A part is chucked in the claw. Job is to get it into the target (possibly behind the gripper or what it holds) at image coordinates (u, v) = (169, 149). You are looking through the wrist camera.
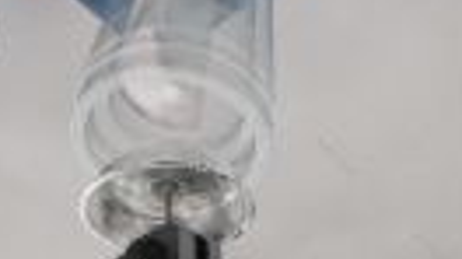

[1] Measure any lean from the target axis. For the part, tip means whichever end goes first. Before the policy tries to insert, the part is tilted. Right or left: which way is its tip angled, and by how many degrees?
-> Left, 6 degrees
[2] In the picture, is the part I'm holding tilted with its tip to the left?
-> Yes
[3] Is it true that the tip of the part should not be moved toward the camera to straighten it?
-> Yes
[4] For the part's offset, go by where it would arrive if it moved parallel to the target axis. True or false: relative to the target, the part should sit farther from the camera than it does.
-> True
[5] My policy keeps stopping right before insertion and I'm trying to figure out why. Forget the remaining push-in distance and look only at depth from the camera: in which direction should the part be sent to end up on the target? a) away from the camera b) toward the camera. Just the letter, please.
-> a
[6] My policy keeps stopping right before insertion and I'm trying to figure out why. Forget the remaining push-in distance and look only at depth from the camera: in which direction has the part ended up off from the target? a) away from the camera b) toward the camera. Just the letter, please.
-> b
